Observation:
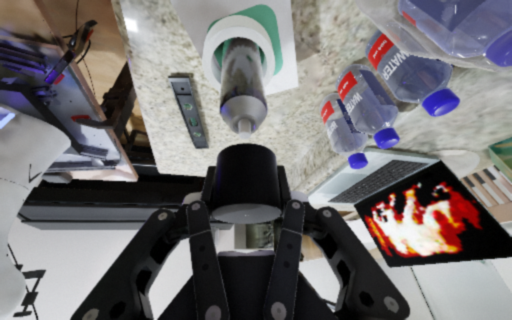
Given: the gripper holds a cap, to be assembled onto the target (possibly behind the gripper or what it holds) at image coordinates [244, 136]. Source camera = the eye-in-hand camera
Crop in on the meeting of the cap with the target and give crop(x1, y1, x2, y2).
crop(190, 110, 310, 230)
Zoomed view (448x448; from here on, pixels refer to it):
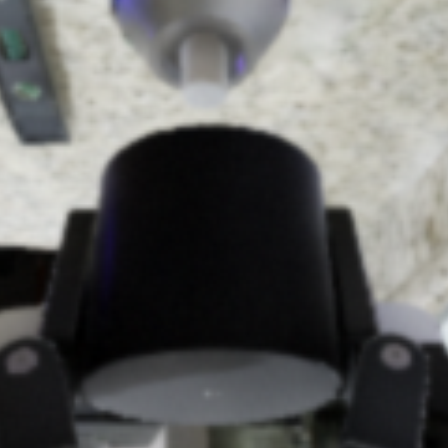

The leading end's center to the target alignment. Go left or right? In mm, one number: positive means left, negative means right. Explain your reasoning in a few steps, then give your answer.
Leading end at (212, 191), target at (205, 97)
Gap along the axis ≈ 30.0 mm
Pushed straight on, it lands at (207, 92)
Its miss has a component of 3.0 px right
Scale that way ≈ 3.88 px/mm
Offset = 3.0 / 3.88 = 0.8 mm
Answer: 0.8

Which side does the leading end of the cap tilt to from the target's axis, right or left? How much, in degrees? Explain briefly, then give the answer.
Leading end at (212, 191)
30 mm back along its center line: (212, 311)
If it were straight, that would be at (217, 311)
The difference has a component of 4.7 px left
At about 4.78 px/mm, that's 4.7 / 4.78 = 1.0 mm
Its back end leans asin(1.0 / 30) = 2° that way, so its leading end points right
Answer: right, 2°

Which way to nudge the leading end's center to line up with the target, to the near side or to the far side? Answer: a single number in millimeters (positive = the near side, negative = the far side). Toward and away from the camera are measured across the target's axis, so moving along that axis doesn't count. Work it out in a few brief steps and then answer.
Leading end at (212, 191), target at (205, 97)
Gap along the axis ≈ 30.0 mm
Pushed straight on, it lands at (207, 92)
Its miss has a component of 4.3 px to the near side
Scale that way ≈ 2.55 px/mm
Offset = 4.3 / 2.55 = 1.7 mm
Answer: -1.7

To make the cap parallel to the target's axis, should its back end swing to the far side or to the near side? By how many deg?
0°
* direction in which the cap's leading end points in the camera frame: [-0.03, -0.84, 0.54]
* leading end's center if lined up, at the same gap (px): (209, 195)
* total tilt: 2°
